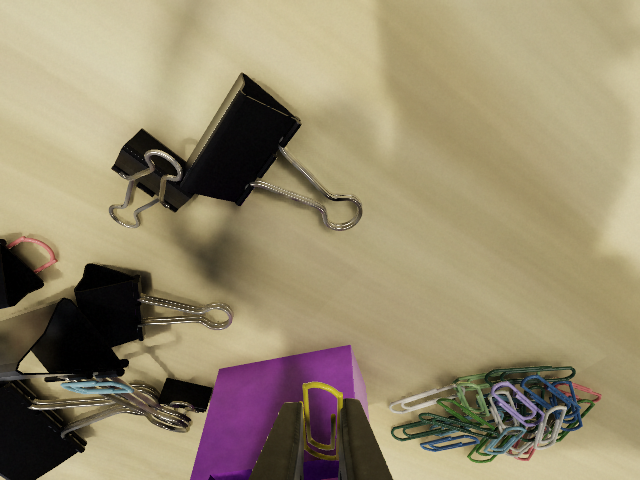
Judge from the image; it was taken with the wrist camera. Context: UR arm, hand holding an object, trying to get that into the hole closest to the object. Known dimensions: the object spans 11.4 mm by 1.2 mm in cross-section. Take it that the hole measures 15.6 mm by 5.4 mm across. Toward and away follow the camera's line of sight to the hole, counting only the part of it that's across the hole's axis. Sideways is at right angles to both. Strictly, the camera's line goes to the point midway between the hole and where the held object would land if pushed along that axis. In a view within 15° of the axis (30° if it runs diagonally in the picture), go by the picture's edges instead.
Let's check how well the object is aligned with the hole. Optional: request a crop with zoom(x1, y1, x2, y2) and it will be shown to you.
zoom(210, 330, 360, 480)
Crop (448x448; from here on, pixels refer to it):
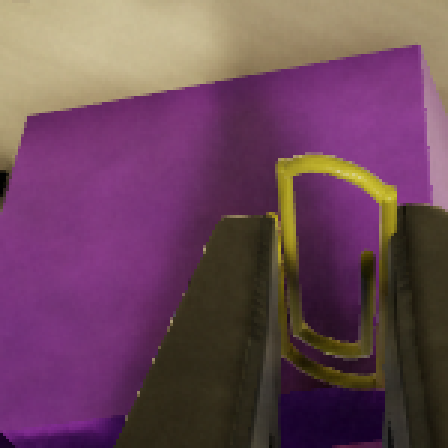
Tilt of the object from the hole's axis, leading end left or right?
left
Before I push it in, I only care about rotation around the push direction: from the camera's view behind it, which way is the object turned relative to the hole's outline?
Clockwise
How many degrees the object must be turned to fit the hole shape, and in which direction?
17° counterclockwise
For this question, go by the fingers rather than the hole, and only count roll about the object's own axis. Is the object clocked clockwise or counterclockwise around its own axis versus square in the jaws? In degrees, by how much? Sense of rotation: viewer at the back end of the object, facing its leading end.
17° clockwise
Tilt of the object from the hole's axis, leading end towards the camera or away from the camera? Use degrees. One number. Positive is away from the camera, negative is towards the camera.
12
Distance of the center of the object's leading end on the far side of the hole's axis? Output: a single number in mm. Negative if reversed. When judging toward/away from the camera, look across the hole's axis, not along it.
1.3
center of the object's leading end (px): (332, 380)
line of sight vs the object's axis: 20°
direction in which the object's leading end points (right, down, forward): [0.01, 0.77, 0.64]
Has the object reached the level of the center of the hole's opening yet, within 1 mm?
yes
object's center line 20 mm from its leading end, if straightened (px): (270, 274)
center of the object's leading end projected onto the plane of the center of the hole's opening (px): (335, 384)
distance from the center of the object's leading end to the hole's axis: 3.5 mm
